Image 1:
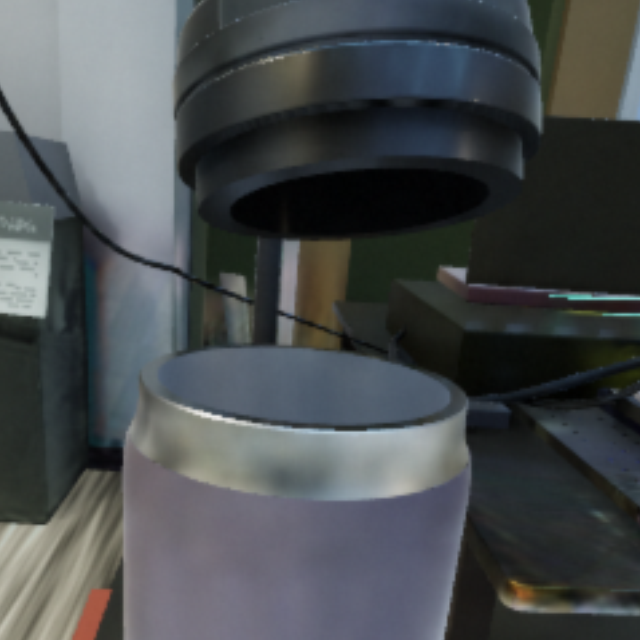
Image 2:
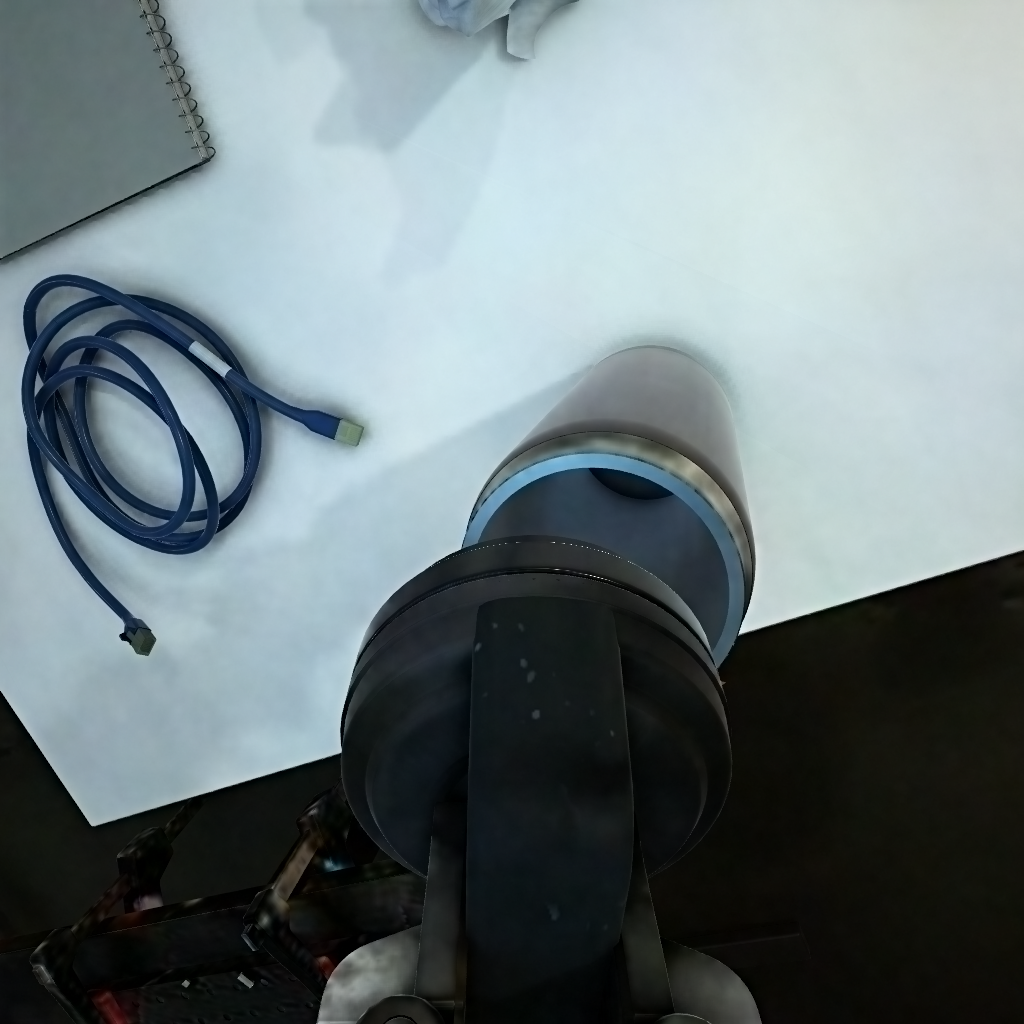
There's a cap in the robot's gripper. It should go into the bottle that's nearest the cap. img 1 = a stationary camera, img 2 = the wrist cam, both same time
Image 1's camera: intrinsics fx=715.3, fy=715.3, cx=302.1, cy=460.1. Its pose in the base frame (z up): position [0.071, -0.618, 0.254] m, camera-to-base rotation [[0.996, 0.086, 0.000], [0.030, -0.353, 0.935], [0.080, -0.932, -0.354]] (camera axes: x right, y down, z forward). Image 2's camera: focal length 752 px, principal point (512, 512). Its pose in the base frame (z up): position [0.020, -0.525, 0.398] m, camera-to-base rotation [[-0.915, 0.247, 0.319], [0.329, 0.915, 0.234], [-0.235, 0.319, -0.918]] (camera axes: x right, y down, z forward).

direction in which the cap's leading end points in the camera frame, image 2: [0.01, -0.50, 0.86]
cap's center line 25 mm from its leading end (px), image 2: (534, 751)
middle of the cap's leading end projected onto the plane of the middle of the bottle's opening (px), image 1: (339, 384)
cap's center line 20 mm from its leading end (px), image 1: (353, 112)
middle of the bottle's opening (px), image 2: (595, 592)

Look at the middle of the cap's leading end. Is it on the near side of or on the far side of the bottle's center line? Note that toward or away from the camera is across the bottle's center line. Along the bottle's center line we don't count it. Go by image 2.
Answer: far side

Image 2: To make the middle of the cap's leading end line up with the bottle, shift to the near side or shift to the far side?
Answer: near side

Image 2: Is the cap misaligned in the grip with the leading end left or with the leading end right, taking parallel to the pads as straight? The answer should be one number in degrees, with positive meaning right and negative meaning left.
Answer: 0

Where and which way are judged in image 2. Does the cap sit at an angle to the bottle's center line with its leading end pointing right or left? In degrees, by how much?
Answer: left, 15 degrees

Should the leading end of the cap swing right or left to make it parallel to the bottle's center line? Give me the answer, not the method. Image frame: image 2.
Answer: right

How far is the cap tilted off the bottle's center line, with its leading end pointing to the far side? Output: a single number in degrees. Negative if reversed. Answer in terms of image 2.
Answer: -7

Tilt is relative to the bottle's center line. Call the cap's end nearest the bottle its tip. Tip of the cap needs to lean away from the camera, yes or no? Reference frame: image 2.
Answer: Yes

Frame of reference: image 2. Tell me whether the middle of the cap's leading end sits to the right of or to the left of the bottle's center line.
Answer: left

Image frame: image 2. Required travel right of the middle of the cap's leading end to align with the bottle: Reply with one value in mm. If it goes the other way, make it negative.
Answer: 8.1
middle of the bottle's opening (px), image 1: (304, 378)
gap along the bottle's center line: 39.9 mm
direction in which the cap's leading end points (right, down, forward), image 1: [0.05, 0.99, 0.10]
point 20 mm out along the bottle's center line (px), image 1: (311, 294)
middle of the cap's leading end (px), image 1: (357, 207)
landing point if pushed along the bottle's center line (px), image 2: (563, 591)
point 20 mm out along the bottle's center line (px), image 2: (584, 625)
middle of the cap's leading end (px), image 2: (533, 665)

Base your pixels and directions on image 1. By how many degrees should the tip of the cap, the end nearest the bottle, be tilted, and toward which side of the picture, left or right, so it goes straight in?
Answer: 8° to the left

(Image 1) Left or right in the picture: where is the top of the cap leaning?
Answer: Left
